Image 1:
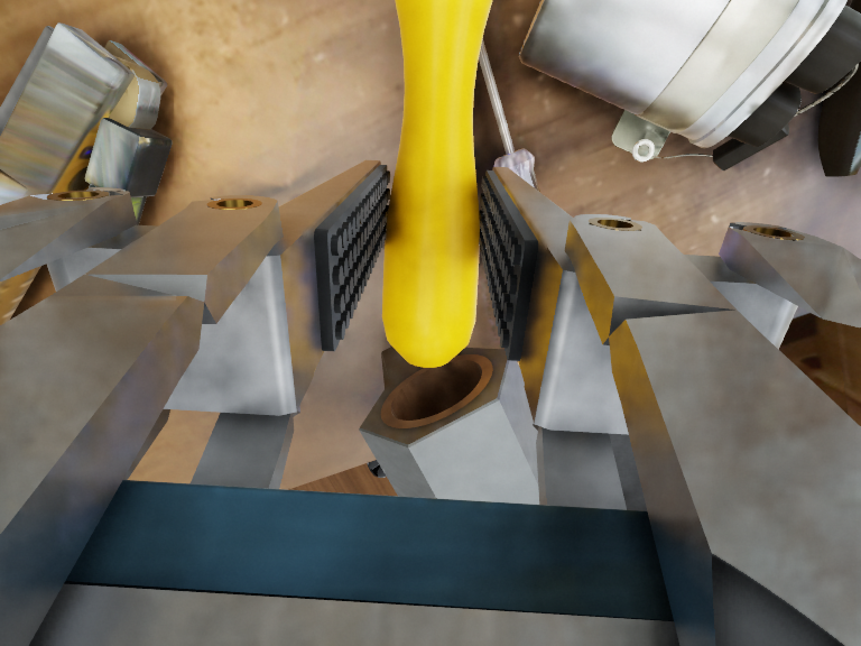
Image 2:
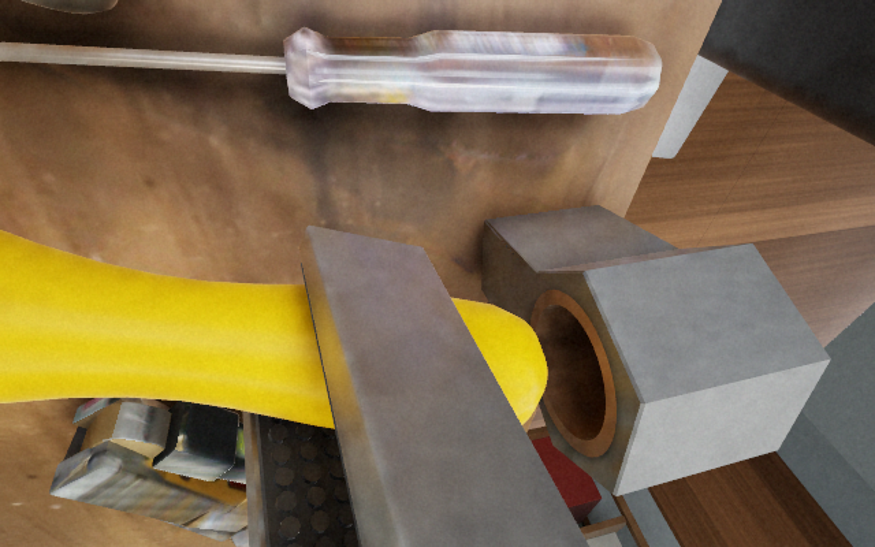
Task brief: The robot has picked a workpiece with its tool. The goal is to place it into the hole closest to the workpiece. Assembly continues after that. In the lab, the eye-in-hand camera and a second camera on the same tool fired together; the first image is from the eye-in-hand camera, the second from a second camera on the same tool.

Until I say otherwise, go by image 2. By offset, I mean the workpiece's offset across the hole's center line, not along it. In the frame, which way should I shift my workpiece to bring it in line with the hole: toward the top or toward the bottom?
bottom
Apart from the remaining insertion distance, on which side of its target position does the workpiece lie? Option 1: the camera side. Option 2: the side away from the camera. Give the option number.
1
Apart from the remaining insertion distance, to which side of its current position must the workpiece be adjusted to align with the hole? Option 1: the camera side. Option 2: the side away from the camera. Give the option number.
2
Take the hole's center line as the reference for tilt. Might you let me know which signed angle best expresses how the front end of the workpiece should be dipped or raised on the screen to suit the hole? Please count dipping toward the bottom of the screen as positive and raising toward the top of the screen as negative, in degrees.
-12°
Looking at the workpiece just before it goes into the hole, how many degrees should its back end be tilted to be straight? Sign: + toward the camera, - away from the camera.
-24°
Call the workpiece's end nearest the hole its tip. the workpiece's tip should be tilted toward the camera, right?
yes
